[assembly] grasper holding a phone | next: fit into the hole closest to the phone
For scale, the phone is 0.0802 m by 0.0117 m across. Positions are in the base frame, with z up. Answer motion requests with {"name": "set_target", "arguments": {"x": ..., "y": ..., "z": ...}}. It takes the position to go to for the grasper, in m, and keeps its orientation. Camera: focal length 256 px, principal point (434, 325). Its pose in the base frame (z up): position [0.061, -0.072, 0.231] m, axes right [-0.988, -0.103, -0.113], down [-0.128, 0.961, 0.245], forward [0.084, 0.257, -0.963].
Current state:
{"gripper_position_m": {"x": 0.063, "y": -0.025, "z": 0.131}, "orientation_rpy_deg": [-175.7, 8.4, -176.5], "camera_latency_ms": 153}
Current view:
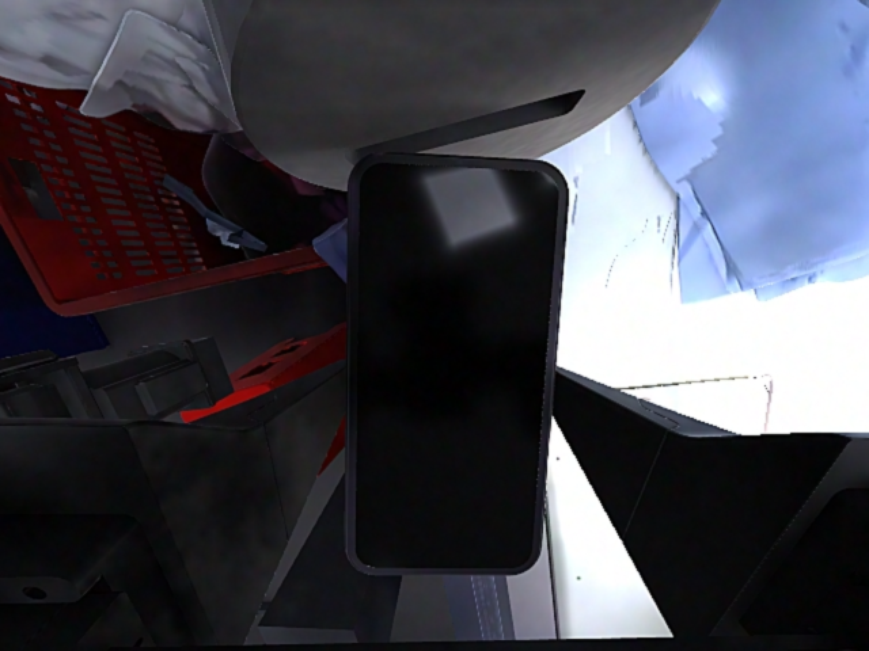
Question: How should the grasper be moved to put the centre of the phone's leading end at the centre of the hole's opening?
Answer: {"name": "set_target", "arguments": {"x": 0.065, "y": -0.034, "z": 0.132}}
